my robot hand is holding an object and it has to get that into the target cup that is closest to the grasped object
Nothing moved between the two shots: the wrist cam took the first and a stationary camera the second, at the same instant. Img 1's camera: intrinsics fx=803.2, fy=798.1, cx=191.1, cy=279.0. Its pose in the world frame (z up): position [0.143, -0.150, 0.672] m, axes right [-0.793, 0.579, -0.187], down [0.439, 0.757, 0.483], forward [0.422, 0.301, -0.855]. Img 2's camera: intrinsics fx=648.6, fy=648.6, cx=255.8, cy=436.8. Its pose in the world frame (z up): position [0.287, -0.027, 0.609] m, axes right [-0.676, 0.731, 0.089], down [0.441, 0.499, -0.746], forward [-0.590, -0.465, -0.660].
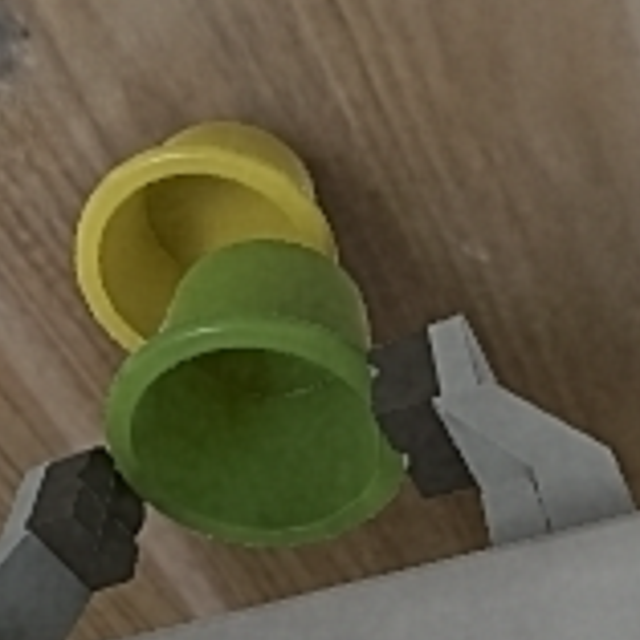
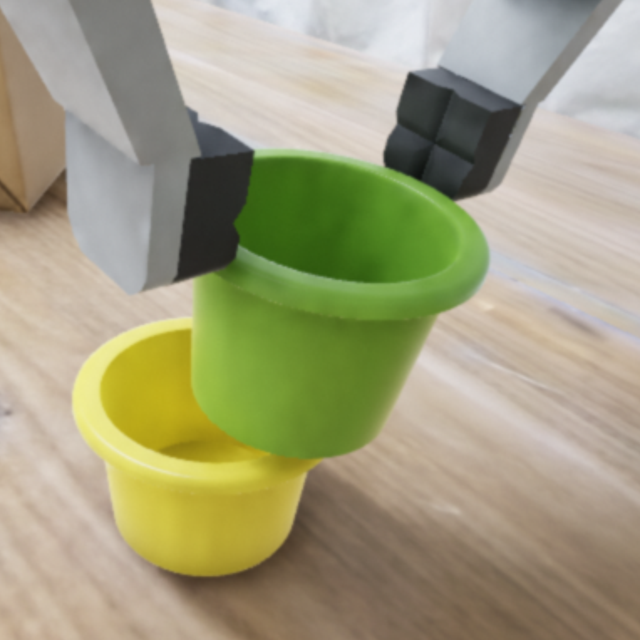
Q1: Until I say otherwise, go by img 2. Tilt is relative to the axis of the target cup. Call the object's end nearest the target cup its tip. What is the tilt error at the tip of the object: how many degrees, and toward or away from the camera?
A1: 3° away from the camera
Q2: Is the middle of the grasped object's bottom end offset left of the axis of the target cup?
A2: no
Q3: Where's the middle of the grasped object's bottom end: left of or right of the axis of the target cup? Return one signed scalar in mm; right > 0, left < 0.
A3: 15.8
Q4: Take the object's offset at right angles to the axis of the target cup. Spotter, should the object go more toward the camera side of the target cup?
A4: No
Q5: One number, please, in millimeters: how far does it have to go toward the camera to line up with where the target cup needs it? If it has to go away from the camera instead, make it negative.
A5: -3.4 mm
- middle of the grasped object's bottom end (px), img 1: [267, 321]
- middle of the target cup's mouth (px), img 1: [201, 274]
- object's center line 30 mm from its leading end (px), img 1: [256, 421]
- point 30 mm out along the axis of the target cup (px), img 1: [171, 356]
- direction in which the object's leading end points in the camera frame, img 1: [0.14, -0.54, 0.83]
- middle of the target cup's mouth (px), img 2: [211, 385]
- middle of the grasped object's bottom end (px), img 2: [291, 387]
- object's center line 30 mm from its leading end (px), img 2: [324, 247]
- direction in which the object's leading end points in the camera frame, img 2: [-0.14, 0.71, 0.69]
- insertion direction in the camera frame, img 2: [-0.09, 0.75, 0.66]
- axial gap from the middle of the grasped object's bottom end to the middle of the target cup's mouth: 4.1 mm
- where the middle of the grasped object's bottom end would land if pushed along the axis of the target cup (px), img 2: [288, 403]
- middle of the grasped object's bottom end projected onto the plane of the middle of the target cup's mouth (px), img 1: [269, 310]
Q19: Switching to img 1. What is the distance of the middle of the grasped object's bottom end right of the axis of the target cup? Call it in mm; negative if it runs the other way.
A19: 15.6
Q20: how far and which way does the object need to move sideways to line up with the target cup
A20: 15.6 mm left
